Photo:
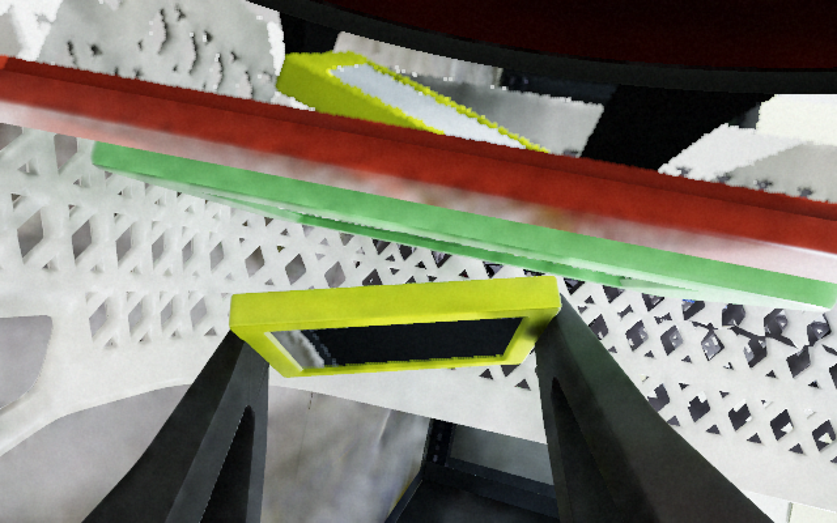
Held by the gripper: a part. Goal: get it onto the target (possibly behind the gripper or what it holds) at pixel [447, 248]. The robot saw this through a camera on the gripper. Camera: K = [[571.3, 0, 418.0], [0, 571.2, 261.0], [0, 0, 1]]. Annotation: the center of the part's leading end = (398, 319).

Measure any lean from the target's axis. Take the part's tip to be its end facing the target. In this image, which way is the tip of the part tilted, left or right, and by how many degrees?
Left, 14 degrees

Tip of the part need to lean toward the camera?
Yes

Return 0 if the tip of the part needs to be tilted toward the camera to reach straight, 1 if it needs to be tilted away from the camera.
0

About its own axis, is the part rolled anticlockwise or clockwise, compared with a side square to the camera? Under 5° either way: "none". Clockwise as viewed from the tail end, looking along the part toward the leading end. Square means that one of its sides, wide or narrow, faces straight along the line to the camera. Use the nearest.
none

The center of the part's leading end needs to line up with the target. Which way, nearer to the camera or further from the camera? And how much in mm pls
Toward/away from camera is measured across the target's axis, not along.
Unclear from this view: probably between 18 mm nearer and 3 mm further. A closer look or another angle would help.

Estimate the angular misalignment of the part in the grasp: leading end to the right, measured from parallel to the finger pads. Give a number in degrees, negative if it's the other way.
0

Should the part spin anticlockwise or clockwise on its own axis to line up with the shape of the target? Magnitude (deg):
Anticlockwise, 5°

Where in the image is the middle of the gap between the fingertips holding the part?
(398, 323)

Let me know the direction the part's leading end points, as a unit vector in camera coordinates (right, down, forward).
[-0.06, -0.92, 0.39]

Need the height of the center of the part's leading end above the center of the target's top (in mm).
16 mm

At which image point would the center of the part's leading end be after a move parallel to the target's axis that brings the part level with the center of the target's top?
(414, 241)
